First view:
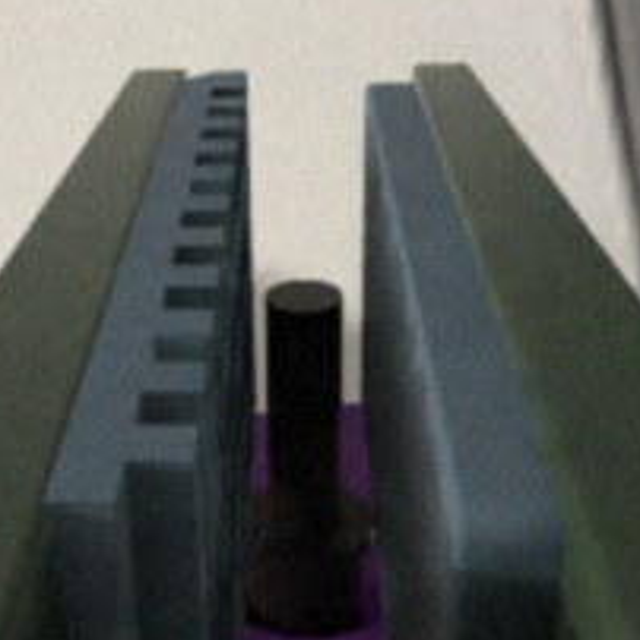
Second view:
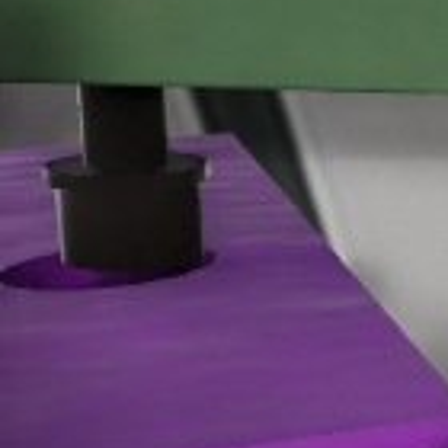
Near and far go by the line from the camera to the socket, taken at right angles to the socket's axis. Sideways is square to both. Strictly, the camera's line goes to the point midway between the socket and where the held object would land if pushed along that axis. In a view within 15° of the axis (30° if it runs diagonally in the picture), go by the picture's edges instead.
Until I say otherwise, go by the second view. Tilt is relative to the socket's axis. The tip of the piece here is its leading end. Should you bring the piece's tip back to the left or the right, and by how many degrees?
The right, 3°
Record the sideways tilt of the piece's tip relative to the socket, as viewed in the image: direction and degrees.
Left, 3°
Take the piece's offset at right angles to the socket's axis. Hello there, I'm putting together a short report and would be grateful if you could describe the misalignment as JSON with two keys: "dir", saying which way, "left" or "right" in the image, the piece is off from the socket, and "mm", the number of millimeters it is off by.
{"dir": "right", "mm": 2}
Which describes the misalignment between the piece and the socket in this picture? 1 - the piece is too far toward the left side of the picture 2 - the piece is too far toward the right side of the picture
2
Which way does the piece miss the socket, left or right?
right
